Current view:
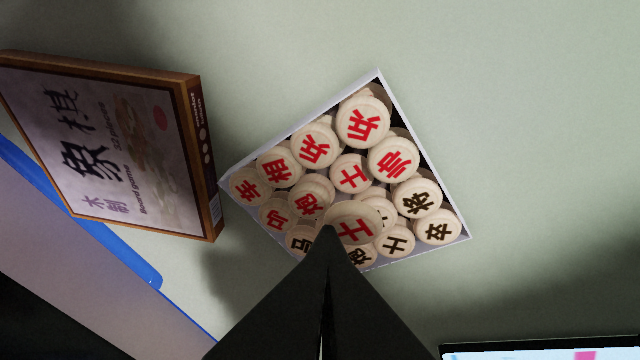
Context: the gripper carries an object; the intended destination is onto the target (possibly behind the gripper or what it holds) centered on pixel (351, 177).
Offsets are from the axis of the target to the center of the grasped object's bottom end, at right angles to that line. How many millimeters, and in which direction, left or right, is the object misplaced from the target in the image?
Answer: 2.5 mm, right

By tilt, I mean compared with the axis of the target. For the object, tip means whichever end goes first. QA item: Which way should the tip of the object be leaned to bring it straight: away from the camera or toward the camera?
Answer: The tip should be leaned 7.7° away from the camera.

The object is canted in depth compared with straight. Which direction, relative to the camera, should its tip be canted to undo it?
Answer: Away from the camera
